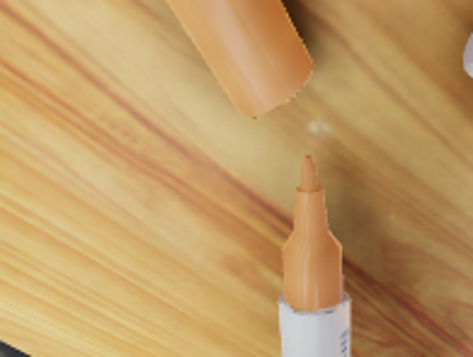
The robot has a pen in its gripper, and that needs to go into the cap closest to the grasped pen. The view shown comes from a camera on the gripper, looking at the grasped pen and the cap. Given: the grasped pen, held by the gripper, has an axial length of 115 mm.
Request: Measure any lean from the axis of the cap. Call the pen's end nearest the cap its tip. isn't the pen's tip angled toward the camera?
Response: no

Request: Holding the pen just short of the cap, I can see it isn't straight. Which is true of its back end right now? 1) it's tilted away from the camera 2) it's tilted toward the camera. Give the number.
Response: 2

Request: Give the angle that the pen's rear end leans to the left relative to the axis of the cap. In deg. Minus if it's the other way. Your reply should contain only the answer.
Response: 29.8

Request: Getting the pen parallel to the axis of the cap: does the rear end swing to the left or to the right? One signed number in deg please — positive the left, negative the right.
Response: -29.8

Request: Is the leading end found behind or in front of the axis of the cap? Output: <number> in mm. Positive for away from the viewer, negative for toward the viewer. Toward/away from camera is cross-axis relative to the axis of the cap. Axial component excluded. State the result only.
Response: 0

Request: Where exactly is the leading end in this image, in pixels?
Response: (308, 155)

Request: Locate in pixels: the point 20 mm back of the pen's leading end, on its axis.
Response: (313, 275)

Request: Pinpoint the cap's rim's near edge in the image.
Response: (284, 102)

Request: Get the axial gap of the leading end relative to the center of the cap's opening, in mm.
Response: 11

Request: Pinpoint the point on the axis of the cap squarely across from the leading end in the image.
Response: (313, 151)

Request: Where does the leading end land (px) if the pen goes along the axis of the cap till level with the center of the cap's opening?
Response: (271, 94)
